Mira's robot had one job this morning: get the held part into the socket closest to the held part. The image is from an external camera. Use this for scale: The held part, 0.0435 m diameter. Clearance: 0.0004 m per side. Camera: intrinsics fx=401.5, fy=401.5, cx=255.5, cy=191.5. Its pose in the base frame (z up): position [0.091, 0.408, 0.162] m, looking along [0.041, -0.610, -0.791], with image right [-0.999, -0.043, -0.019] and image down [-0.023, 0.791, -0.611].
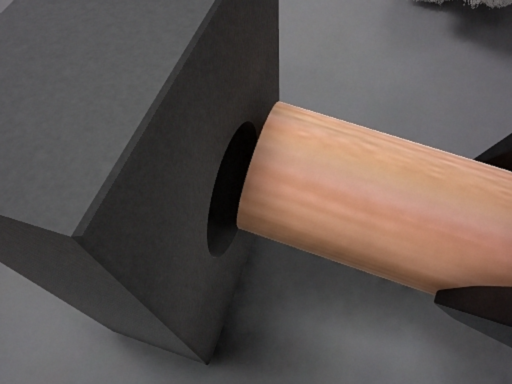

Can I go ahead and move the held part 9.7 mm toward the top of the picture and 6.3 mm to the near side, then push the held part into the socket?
No. That move goes the wrong way. Swing the held part's back end 4° toward the top of the picture and 6° to the near side, pivoting on its leading end. Shift the held part 9.7 mm toward the bottom of the picture and 6.3 mm to the near side. Then slide it straight in.
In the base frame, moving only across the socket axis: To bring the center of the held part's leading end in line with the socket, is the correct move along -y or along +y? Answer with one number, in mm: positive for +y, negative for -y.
+11.1
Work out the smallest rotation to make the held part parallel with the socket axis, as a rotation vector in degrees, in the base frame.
[2, 7, 0]
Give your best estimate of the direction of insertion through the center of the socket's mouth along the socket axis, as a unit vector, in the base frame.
[0.96, -0.28, 0.00]
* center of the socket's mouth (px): [235, 190]
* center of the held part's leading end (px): [259, 165]
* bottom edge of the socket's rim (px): [218, 257]
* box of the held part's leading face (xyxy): [236, 101, 279, 227]
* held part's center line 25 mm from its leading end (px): [331, 189]
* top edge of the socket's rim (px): [251, 122]
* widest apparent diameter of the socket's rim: 141 px
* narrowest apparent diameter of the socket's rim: 37 px
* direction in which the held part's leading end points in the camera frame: [-0.94, -0.31, 0.11]
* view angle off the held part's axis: 83°
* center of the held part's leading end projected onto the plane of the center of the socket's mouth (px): [246, 162]
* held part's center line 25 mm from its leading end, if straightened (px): [333, 183]
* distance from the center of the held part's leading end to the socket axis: 11.5 mm
